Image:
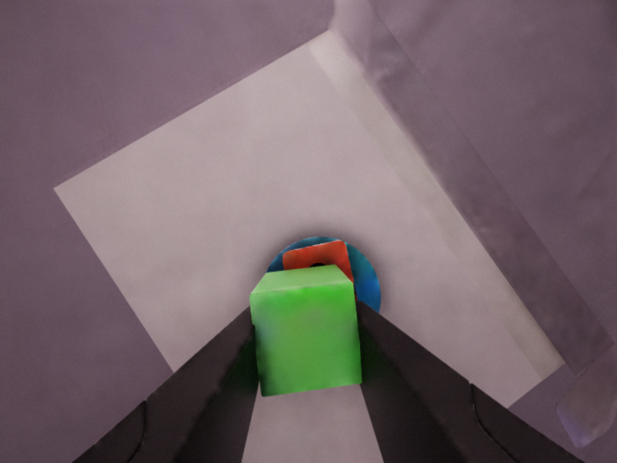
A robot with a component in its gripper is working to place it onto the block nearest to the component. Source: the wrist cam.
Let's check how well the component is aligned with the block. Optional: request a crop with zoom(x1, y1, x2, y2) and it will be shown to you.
zoom(200, 210, 430, 440)
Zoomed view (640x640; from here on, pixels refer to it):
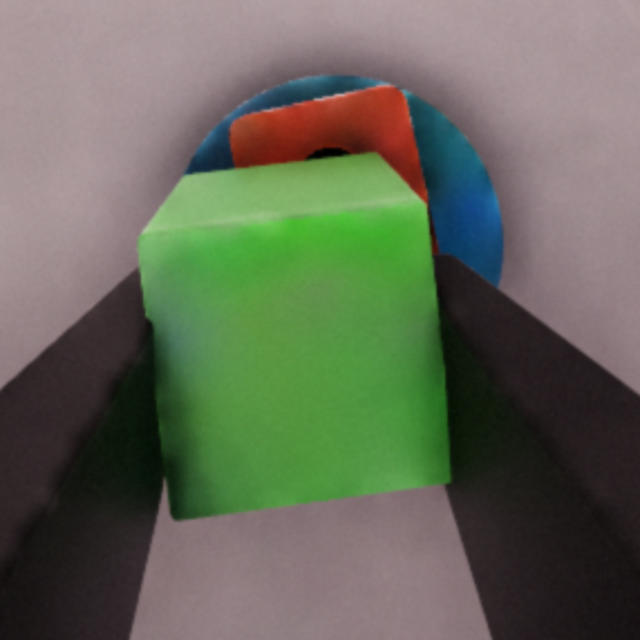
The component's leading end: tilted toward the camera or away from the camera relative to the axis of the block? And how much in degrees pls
toward, 4.0°
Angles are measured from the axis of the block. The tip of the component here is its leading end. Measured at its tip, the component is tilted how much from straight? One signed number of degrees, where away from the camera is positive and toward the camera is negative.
-4.0°
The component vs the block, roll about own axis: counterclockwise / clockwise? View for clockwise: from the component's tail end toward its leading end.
clockwise
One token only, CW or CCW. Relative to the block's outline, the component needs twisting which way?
CCW
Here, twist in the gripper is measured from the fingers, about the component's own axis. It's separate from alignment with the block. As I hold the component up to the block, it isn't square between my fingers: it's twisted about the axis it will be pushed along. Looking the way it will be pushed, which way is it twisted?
Counterclockwise
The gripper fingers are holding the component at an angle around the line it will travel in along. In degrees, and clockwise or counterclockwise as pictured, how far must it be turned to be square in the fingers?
5.1 degrees, clockwise
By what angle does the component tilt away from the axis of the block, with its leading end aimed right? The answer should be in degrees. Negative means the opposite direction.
1.3
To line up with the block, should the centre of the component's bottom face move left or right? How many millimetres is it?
right, 7.6 mm
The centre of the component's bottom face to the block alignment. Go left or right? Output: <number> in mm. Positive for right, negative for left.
7.6
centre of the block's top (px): (347,253)
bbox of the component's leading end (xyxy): [181, 150, 400, 369]
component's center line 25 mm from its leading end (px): (297,351)
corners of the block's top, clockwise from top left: (223,119), (404,81), (471,389), (287,433)
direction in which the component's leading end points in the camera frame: [-0.04, -0.02, 1.00]
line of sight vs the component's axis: 19.6°
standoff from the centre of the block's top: 1.3 mm
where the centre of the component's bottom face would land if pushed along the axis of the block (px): (291,257)
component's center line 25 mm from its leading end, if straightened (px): (298,332)
